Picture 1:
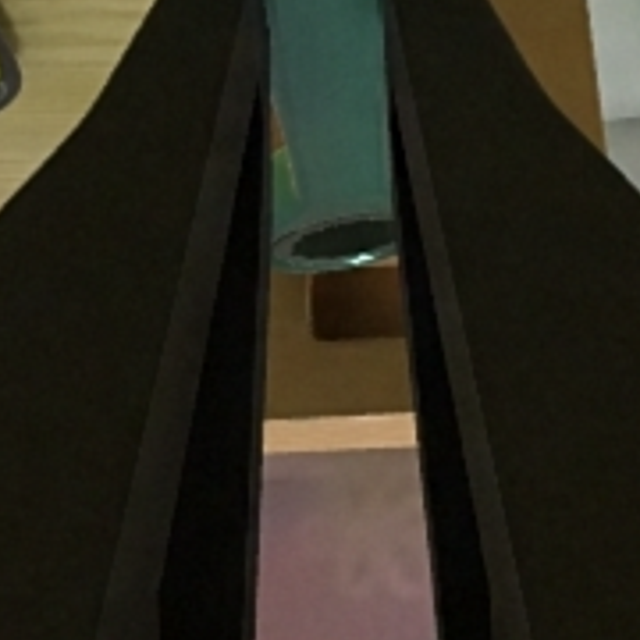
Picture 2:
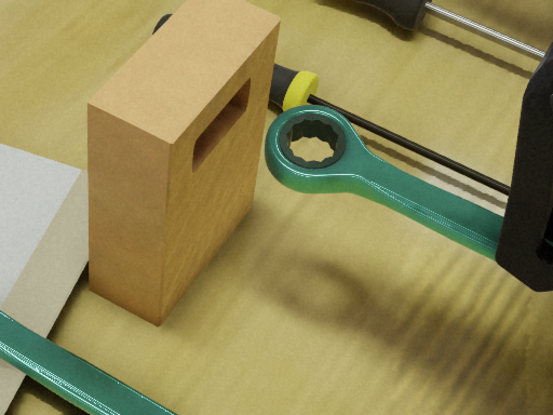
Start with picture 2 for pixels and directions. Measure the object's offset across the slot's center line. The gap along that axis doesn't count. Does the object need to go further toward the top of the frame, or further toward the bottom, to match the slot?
Further toward the bottom
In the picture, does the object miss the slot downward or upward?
It misses upward in the picture.
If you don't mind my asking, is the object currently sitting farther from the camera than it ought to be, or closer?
farther
